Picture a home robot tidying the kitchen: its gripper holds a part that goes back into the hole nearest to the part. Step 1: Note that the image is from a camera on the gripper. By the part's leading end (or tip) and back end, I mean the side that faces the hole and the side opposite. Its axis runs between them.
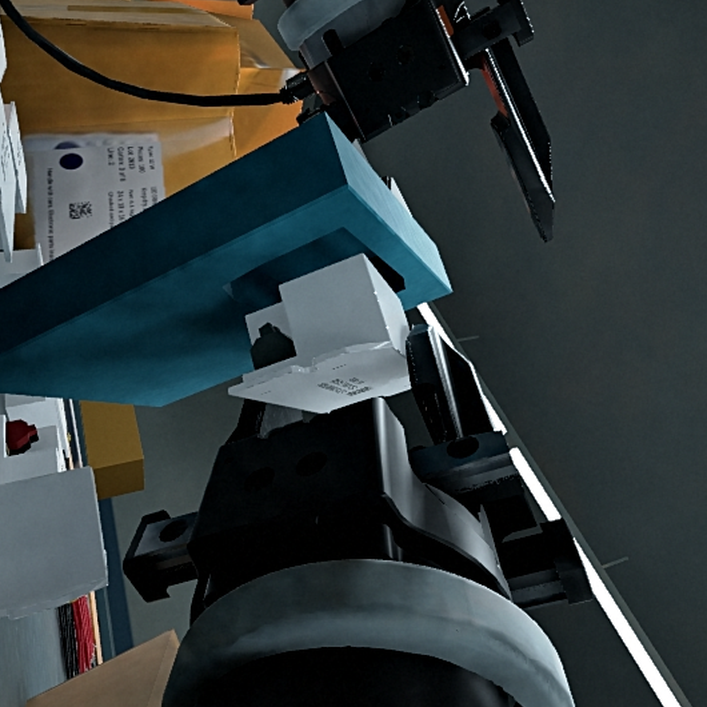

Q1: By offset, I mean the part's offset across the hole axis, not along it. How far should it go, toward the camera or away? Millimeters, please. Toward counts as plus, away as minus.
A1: +6.0 mm
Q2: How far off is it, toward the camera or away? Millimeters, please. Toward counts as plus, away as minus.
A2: -6.0 mm
